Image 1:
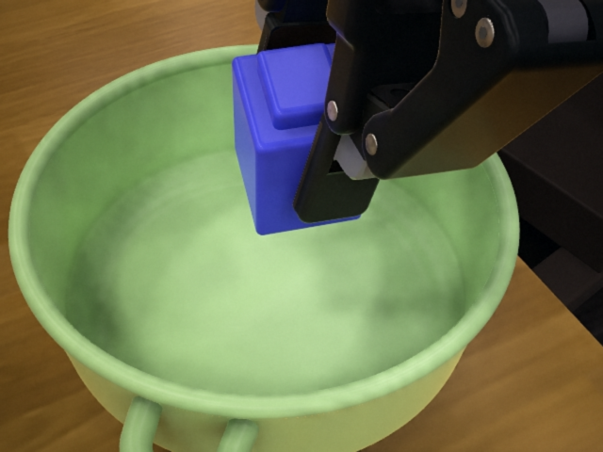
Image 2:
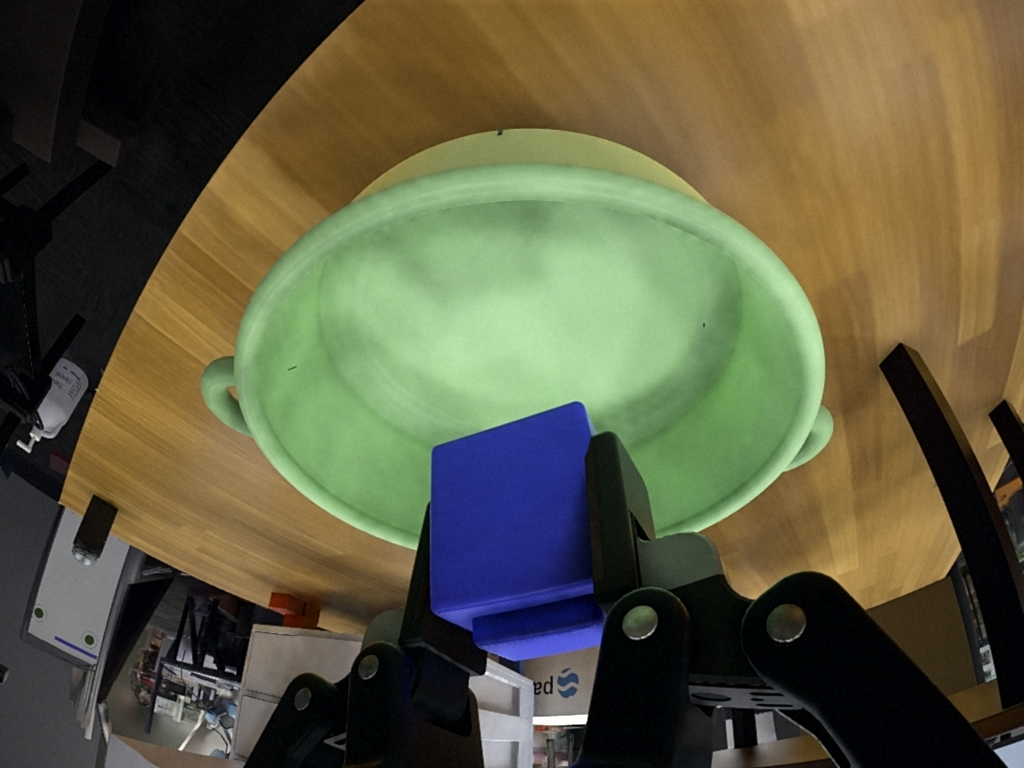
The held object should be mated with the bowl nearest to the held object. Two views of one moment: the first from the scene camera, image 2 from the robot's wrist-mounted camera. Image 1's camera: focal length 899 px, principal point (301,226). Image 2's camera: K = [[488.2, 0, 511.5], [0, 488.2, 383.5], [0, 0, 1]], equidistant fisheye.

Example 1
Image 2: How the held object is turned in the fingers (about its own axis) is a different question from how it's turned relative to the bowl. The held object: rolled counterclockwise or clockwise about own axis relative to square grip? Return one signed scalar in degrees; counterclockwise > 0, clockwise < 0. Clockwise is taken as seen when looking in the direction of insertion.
-9
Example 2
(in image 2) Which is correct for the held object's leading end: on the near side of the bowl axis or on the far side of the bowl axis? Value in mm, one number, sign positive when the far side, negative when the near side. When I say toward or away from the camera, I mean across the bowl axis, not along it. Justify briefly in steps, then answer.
Image 2: leading end at (527,458), bowl at (528,463)
Image 1: leading end at (296,183), bowl at (265,191)
Let g be the gap along the axis, d the offset away from image 2's camera, and s the offset to the right in image 2
s ≈ -0.3 mm
In image 2 it looks -1.3 mm out along the axis: 0.84 g + 0.54 d = -1.3
In image 1 it looks 9.3 mm across the axis (right is positive): -0.99 d - 0.16 s = 9.3
Solving: g = 4.5 mm, d = -9.3 mm
Answer: -9.3
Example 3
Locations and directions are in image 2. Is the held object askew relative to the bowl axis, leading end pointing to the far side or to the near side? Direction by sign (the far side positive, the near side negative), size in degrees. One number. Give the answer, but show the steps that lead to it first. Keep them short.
If it were straight, the held object would be seen about 57° from end-on
It's seen about 56° from end-on
Its tail end leans 57 - 56 = 1° to the near side, so its leading end points to the far side
Answer: +1
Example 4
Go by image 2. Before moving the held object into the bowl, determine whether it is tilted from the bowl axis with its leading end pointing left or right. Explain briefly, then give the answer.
Leading end at (527,458)
30 mm back along its center line: (542,575)
If it were straight, that would be at (525,577)
The difference has a component of 16.5 px right
At about 4.84 px/mm, that's 16.5 / 4.84 = 3.4 mm
Its tail end leans asin(3.4 / 30) = 7° that way, so its leading end points left
Answer: left
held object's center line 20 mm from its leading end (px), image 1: (298,139)
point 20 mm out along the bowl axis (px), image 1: (265,142)
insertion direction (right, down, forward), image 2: [0.03, -0.75, 0.67]
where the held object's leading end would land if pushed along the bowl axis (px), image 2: (527,442)
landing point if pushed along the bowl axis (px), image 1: (296,193)
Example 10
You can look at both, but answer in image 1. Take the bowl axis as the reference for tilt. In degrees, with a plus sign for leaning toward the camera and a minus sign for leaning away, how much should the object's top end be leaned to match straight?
-7°
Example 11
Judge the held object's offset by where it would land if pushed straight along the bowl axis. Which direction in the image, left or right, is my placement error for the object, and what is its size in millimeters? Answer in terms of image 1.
Right, 9.4 mm
